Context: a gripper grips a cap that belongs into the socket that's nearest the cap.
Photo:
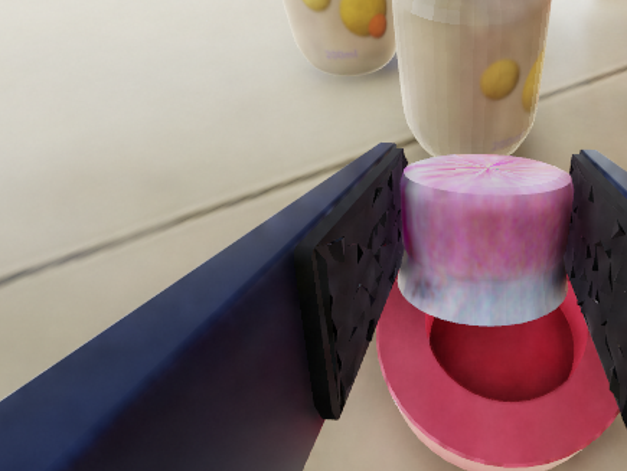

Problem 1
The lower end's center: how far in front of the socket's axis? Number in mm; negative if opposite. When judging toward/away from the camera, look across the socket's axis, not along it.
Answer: -1.7
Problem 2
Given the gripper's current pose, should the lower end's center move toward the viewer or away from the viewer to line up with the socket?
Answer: Toward
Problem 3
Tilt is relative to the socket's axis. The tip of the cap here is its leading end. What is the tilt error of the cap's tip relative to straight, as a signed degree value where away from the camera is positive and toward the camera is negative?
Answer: -30°
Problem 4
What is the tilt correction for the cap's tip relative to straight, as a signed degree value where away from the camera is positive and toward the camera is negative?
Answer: +30°
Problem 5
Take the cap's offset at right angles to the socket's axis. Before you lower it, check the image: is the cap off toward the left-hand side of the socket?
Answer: Yes
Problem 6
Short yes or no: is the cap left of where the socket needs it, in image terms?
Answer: Yes
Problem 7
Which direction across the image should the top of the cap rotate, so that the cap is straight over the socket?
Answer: Right
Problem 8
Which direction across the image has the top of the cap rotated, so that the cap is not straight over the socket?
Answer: Left
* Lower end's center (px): (482, 275)
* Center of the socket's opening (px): (506, 315)
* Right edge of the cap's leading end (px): (567, 283)
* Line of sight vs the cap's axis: 61°
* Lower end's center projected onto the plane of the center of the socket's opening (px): (480, 305)
